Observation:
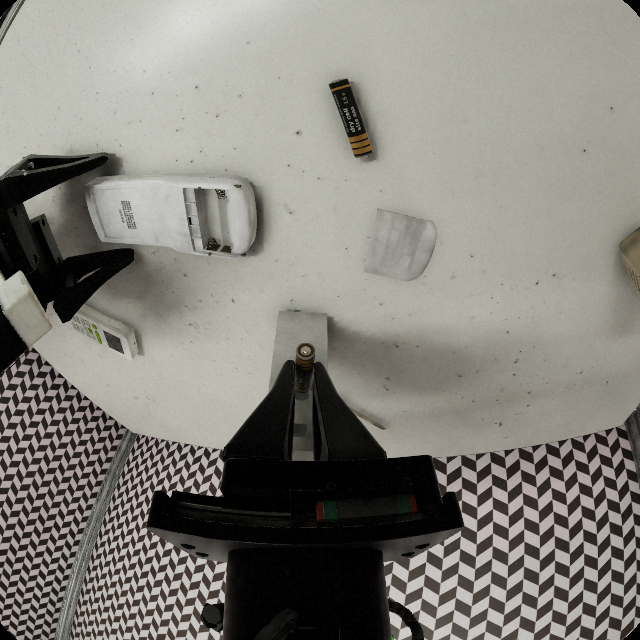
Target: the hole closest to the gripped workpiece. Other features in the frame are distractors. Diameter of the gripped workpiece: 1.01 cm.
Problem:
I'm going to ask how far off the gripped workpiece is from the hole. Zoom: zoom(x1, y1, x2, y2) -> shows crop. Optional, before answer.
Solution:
zoom(240, 330, 340, 430)
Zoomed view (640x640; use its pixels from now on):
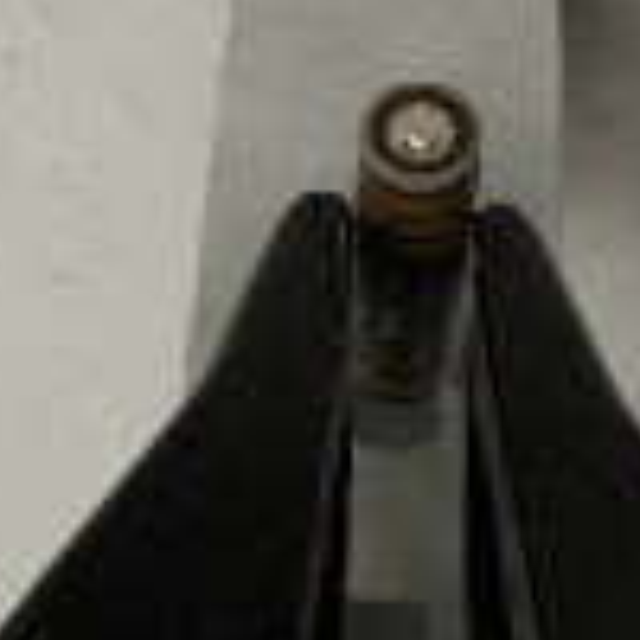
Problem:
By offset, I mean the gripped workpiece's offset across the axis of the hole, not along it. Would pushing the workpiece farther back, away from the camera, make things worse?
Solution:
Yes
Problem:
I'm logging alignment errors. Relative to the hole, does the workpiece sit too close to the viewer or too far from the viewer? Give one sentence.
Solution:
It sits too far from the viewer.
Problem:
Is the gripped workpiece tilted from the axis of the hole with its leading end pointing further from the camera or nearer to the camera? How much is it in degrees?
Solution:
5° further
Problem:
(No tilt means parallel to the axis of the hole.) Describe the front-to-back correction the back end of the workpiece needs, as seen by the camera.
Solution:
Leaning away from the camera
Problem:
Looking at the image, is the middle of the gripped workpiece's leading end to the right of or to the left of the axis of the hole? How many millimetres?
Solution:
0.9 mm right
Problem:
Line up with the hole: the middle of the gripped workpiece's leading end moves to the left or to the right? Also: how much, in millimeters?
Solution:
0.9 mm left
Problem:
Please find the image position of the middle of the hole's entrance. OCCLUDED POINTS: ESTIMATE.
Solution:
(390, 397)
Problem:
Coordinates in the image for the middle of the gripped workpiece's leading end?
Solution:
(401, 364)
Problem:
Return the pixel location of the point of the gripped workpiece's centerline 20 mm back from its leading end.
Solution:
(409, 267)
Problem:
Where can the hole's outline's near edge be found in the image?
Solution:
(388, 451)
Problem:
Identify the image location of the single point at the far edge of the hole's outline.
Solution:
(393, 344)
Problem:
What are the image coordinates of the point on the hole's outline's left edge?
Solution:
(328, 394)
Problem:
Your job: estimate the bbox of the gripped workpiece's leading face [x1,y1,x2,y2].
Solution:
[349, 318, 452, 410]
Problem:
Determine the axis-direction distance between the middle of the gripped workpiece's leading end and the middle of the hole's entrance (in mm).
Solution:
2.0
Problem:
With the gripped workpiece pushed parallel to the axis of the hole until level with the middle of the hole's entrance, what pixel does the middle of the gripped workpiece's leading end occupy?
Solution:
(400, 374)
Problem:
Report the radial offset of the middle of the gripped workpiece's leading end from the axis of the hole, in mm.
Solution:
2.8
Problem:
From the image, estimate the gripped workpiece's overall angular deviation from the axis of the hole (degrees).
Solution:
5
